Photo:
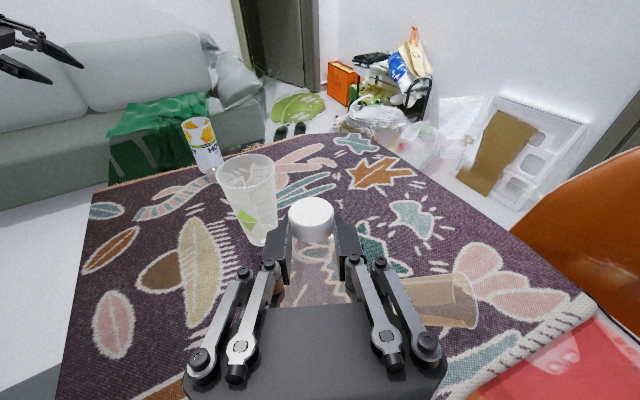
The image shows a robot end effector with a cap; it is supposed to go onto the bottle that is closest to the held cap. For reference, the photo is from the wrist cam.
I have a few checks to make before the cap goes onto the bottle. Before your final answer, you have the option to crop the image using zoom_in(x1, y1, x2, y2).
zoom_in(250, 200, 350, 300)
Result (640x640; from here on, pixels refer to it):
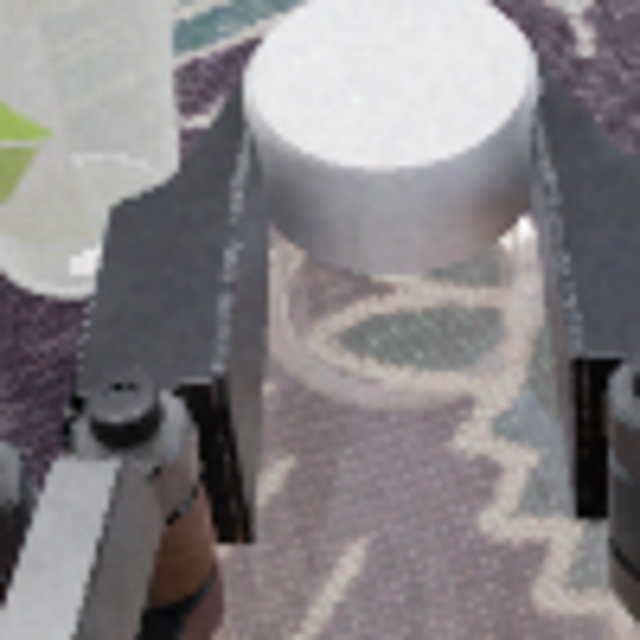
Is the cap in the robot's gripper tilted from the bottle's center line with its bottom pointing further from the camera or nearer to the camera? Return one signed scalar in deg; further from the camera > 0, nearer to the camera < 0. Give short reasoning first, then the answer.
If it were straight, the cap would be seen about 41° from end-on
It's seen about 44° from end-on
Its rear end leans 44 - 41 = 3° further from the camera, so its bottom points nearer to the camera
=> -3
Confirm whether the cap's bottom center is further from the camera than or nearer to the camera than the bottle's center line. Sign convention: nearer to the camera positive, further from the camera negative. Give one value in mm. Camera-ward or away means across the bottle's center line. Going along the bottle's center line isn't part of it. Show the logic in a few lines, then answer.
Bottom at [398, 167], bottle at [401, 270]
Gap along the axis ≈ 19.5 mm
Pushed straight on, it lands at [405, 272]
Its miss has a component of 1.8 px nearer to the camera
Scale that way ≈ 6.48 px/mm
Offset = 1.8 / 6.48 = 0.3 mm
=> 0.3
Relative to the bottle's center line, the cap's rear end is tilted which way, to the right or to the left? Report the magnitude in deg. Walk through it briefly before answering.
Bottom at [398, 167]
10 mm back along its center line: [393, 104]
If it were straight, that would be at [394, 107]
The difference has a component of 0.8 px to the left
At about 9.0 px/mm, that's 0.8 / 9.0 = 0.1 mm
Its rear end leans asin(0.1 / 10) = 1° that way, so its bottom points to the right
=> left, 1 degree
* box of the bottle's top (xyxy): [251, 159, 550, 397]
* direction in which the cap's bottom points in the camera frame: [0.04, 0.76, 0.65]
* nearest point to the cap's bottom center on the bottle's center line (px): [394, 165]
